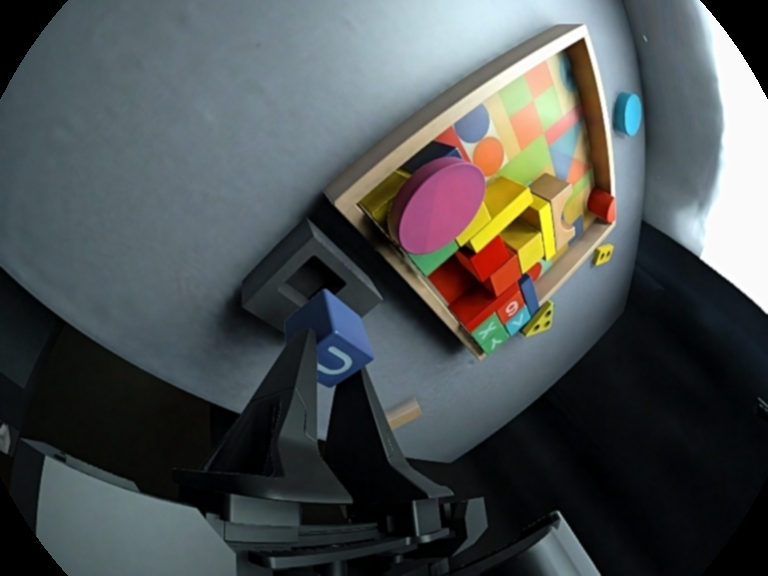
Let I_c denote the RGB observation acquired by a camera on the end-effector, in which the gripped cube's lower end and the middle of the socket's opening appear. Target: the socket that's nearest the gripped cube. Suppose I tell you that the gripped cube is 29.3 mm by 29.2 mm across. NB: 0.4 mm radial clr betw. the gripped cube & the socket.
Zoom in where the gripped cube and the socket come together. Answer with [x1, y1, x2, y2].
[240, 210, 400, 370]
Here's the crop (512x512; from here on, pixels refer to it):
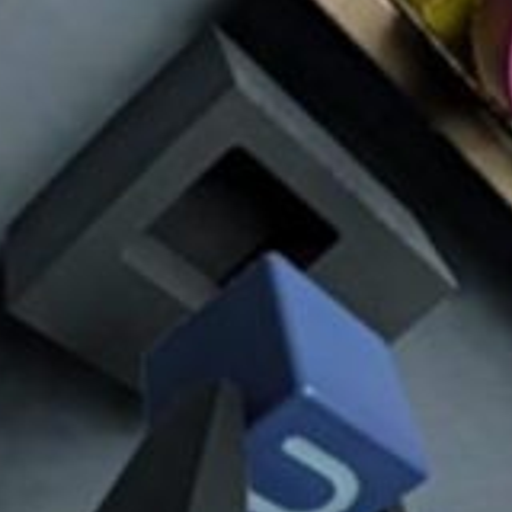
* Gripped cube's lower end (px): [264, 349]
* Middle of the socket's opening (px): [233, 245]
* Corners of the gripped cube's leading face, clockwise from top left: [135, 356], [270, 245], [388, 341], [259, 436]
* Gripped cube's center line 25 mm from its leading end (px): [290, 468]
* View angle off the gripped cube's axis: 44°
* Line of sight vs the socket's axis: 36°
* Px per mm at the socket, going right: 5.5
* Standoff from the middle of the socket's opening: 2.7 cm
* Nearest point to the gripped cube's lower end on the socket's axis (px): [265, 338]
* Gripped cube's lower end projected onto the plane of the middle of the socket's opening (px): [232, 255]
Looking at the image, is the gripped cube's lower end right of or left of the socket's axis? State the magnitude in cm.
Left, 0.1 cm
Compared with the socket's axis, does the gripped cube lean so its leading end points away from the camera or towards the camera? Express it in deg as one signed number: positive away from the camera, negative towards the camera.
-1
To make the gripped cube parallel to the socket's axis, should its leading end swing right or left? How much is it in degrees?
Left, 5°
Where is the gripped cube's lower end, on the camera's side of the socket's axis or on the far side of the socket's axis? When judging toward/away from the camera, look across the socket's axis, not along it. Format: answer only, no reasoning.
Far side
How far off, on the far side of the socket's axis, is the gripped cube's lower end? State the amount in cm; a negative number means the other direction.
0.2
